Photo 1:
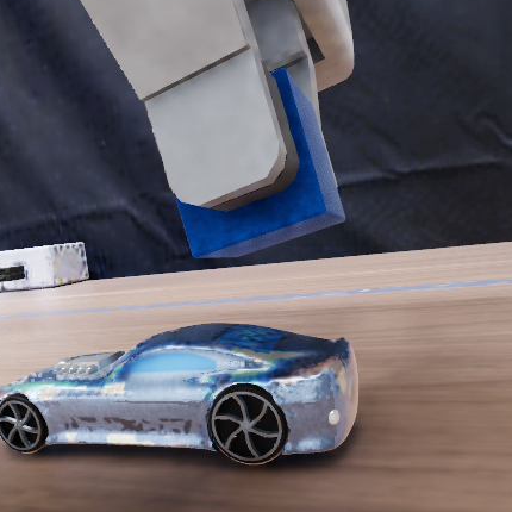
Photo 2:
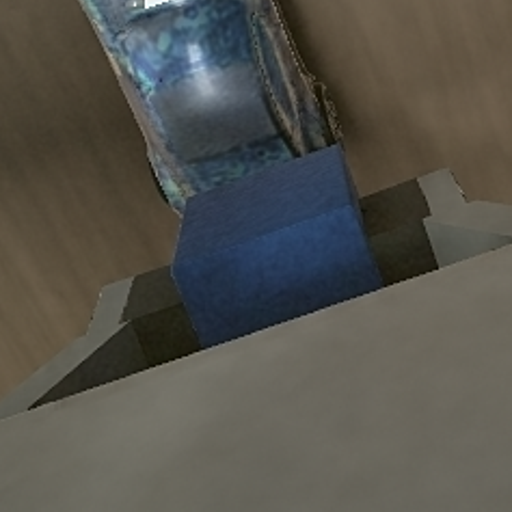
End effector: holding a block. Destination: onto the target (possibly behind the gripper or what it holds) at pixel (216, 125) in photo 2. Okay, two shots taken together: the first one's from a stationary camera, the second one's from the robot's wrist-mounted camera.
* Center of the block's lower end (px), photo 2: [290, 242]
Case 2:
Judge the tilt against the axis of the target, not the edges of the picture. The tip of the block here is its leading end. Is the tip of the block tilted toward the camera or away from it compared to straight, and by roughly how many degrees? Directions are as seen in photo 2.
Away from the camera, 13°
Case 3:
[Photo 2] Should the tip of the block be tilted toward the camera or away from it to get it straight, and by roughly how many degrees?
Toward the camera, 13°
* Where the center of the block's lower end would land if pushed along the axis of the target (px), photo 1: [281, 317]
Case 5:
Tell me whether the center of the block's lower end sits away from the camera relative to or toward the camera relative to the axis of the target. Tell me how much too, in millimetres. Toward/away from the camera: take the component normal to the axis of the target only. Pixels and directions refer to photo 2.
Away, 11.3 mm
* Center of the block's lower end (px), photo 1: [274, 238]
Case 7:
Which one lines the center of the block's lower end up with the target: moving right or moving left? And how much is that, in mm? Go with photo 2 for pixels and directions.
Left, 12.0 mm
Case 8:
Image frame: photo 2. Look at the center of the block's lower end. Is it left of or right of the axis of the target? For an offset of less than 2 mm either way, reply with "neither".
Right
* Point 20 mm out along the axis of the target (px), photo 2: [210, 196]
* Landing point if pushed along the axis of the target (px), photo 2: [288, 185]
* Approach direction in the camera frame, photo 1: [0.12, 0.98, 0.16]
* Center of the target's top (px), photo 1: [198, 328]
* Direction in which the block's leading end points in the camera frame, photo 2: [-0.05, -0.18, 0.98]
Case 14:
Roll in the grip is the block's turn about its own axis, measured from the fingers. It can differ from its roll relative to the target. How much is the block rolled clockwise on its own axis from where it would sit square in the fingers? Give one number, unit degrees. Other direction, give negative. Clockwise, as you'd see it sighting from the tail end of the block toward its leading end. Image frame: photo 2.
-1
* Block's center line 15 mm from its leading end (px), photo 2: [292, 286]
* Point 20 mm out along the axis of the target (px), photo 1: [186, 224]
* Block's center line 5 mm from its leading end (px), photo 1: [267, 213]
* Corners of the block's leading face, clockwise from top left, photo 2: [184, 197], [339, 141], [392, 285], [241, 339]
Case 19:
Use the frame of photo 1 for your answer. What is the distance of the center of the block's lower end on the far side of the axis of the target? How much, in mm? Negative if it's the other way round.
2.0
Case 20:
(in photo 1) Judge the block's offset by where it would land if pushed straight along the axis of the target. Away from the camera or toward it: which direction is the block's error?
Away from the camera.
